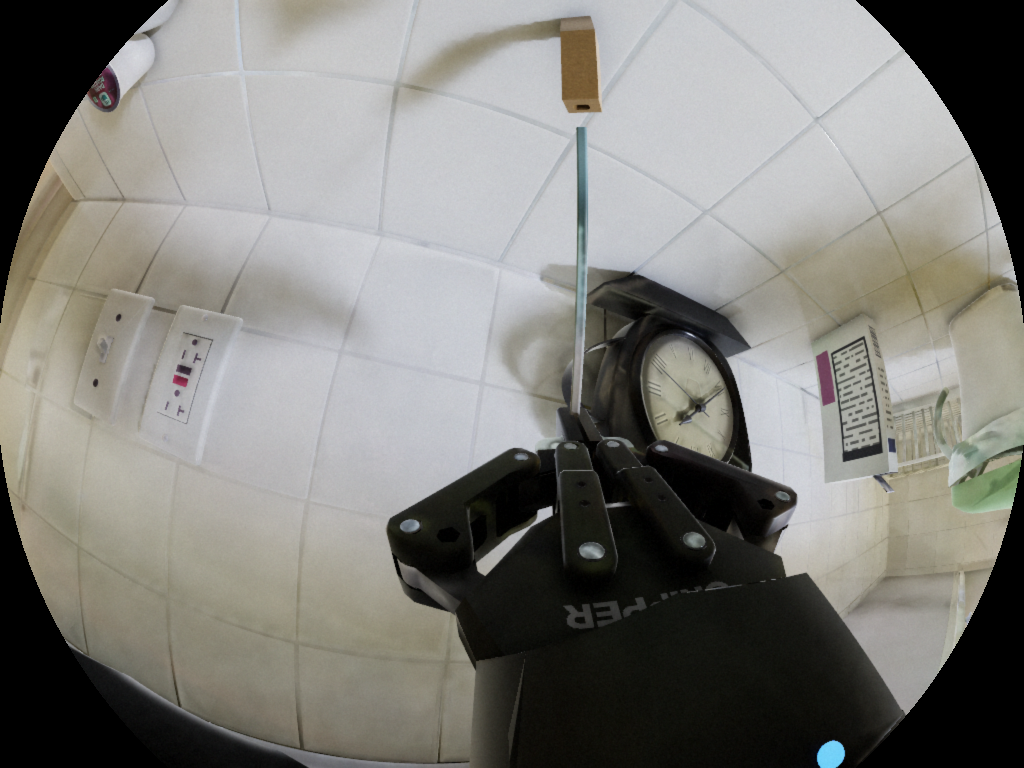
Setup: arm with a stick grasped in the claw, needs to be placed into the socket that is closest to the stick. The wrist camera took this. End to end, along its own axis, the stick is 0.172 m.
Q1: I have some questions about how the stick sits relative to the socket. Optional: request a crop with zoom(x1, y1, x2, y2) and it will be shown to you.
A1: zoom(530, 70, 640, 180)
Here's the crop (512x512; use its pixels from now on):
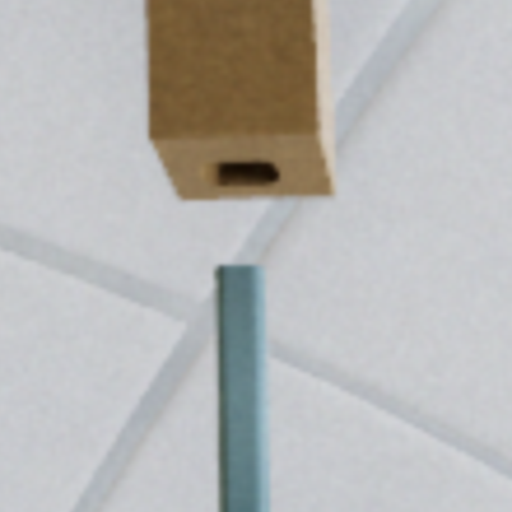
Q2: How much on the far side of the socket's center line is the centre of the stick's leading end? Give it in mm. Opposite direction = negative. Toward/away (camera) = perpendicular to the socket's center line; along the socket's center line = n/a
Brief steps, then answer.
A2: Leading end at [239, 270], socket at [239, 173]
Gap along the axis ≈ 9.4 mm
Pushed straight in, it lands at [238, 182]
Its miss has a component of 8.7 px away from the camera
Scale that way ≈ 4.55 px/mm
Offset = 8.7 / 4.55 = 1.9 mm
Answer: 1.9
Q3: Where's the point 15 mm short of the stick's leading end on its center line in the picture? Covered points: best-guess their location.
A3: [243, 420]
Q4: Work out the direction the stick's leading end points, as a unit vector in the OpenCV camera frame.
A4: [0.00, -0.94, -0.33]
